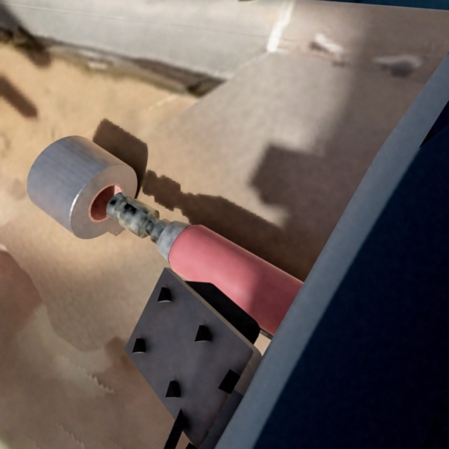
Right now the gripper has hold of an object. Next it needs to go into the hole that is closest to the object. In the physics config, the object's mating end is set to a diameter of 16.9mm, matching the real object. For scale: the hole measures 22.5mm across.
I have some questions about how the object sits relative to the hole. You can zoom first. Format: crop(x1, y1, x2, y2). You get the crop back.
crop(80, 140, 220, 280)
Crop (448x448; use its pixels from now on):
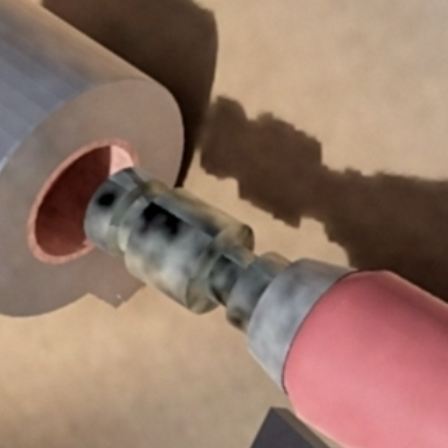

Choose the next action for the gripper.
Swing the object's rear end 3.3° toward the bottom of the picture, pivoting on its leading end. Move the object 2.5 mm toward the bottom of the picture and 4.3 mm further from the camera. Then push it straight in.

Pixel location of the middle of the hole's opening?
[85, 201]

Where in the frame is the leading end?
[113, 203]

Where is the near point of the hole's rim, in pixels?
[54, 179]

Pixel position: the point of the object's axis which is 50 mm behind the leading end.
[348, 346]

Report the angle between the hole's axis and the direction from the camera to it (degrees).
57.1°

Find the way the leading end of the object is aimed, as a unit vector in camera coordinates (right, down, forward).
[-0.83, -0.47, 0.30]

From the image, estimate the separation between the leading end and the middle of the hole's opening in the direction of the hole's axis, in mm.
7.2 mm

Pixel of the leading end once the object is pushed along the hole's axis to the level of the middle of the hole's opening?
[83, 182]

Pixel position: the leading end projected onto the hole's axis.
[115, 222]

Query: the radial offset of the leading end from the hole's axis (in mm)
5.0 mm
